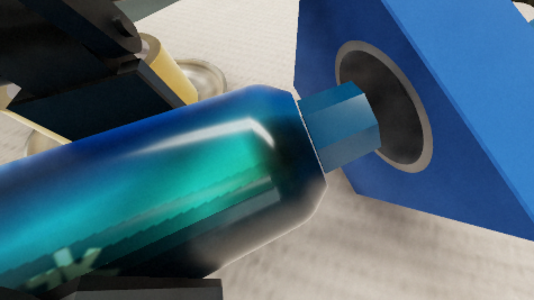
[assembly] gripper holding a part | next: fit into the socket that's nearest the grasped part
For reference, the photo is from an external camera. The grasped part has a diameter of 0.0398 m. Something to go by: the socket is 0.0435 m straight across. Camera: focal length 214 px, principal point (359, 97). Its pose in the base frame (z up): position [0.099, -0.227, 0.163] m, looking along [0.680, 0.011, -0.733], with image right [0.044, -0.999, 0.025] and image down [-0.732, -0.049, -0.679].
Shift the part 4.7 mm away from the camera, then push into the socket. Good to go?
No. Swing the part's tail end 7 degrees down in the image and 8 degrees towards the camera, pivoting on its leading end. Then make that move, and slide it straight in.

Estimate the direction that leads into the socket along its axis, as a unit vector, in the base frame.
[0.64, -0.77, 0.00]

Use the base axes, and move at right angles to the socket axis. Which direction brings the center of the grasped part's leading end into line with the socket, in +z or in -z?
-z

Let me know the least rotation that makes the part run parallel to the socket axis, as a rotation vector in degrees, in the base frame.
[2, 2, 10]

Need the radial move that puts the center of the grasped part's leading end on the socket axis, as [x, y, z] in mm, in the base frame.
[1.7, 1.4, -4.1]
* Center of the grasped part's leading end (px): (362, 115)
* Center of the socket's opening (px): (373, 110)
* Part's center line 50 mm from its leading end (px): (185, 190)
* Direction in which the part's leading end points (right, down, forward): [0.89, -0.35, 0.29]
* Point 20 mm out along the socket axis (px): (324, 139)
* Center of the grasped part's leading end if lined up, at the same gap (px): (358, 119)
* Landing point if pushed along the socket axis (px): (378, 106)
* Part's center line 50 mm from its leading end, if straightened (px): (181, 222)
